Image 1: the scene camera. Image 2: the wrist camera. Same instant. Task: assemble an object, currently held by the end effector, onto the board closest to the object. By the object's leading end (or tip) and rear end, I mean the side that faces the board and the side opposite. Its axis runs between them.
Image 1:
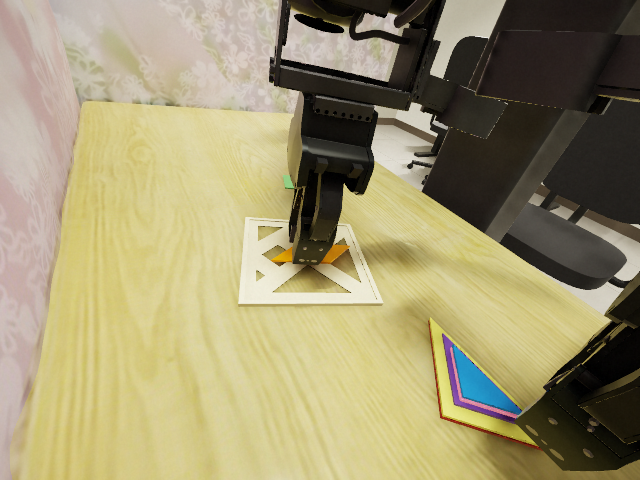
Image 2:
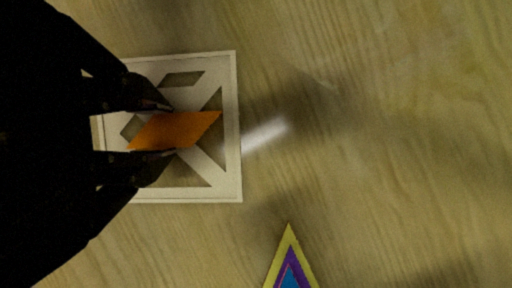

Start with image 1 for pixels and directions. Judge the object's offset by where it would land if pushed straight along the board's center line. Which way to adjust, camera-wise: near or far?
Near.

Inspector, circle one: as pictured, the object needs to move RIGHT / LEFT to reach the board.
Left

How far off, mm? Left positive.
-7.0 mm
